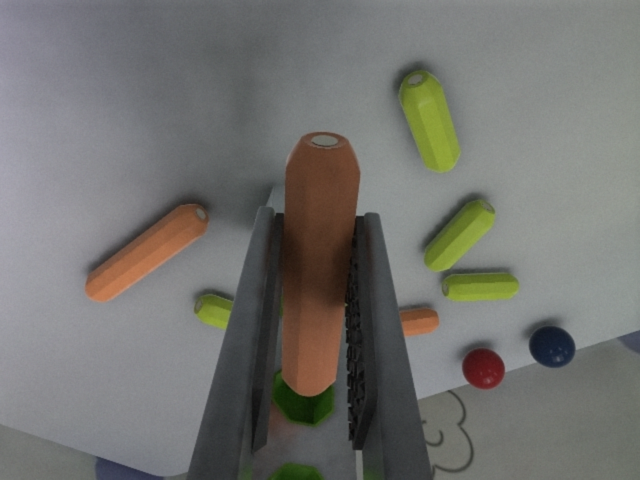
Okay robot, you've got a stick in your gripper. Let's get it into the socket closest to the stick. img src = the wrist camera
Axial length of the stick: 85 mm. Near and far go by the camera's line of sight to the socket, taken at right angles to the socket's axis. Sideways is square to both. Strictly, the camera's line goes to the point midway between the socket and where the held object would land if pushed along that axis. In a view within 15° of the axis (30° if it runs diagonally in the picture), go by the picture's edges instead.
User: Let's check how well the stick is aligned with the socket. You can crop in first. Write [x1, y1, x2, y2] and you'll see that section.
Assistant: [200, 190, 490, 480]
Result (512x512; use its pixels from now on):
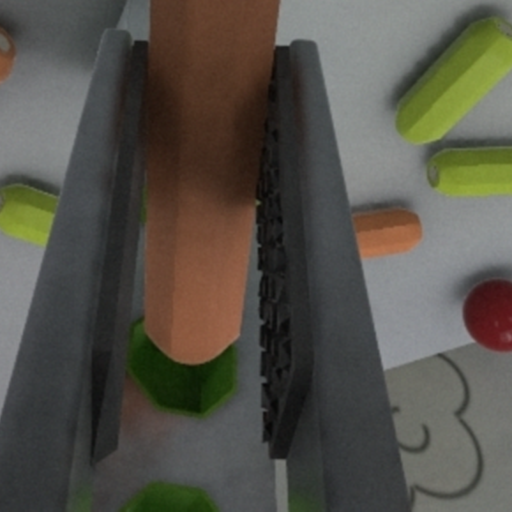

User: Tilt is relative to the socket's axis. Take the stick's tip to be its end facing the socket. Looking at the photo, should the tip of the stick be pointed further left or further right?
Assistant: It should be pointed further left.

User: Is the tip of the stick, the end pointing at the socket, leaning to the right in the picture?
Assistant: Yes

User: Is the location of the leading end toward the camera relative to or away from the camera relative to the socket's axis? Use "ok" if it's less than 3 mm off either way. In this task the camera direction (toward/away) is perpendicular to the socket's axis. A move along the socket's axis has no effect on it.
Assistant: ok
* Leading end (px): (190, 340)
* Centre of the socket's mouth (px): (183, 358)
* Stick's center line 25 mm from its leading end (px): (197, 244)
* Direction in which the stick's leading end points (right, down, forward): [-0.06, 0.82, 0.57]
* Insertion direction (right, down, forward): [-0.36, 0.67, 0.64]
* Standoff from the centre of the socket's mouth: 0.0041 m
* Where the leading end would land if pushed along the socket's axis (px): (183, 350)
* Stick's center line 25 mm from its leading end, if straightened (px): (242, 269)
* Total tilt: 20 deg
